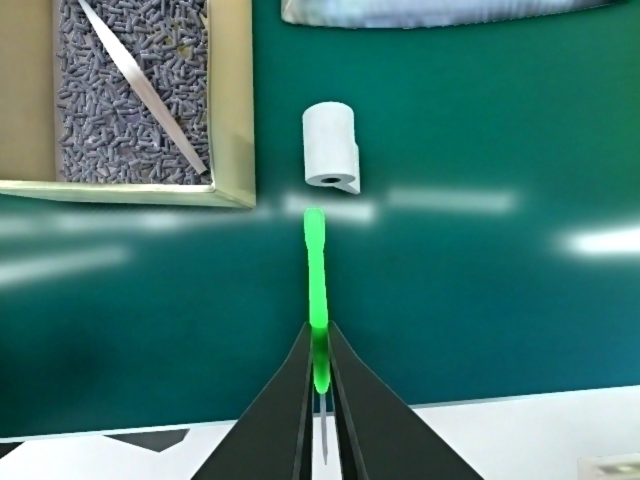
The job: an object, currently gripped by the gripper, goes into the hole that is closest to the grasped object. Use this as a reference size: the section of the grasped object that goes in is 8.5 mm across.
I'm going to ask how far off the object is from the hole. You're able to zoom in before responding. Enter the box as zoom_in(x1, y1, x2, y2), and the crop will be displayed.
zoom_in(250, 130, 380, 260)
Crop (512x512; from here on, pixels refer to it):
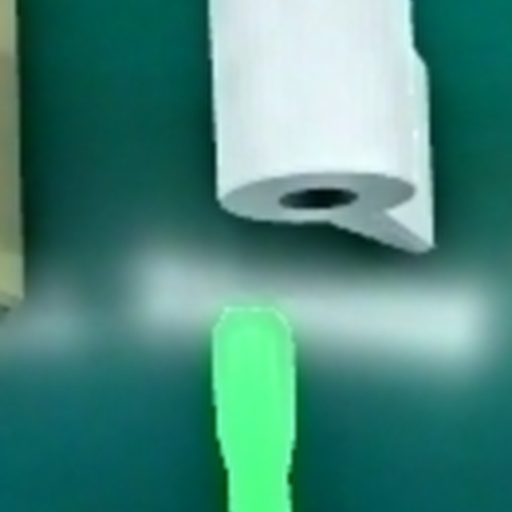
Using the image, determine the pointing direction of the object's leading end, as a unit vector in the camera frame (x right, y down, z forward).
[-0.04, -0.99, -0.16]
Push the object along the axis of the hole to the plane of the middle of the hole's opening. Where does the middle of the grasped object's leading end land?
[245, 190]
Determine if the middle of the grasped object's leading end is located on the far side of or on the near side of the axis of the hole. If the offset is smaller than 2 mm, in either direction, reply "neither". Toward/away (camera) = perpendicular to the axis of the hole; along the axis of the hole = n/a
Near side
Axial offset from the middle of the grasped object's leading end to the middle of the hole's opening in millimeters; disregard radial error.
12.7 mm
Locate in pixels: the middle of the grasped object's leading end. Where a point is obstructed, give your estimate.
[250, 308]
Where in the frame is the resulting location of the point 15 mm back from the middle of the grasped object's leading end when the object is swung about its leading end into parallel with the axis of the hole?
[257, 447]
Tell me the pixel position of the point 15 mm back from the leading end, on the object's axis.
[257, 445]
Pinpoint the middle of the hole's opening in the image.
[317, 199]
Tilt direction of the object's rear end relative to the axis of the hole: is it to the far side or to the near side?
Far side
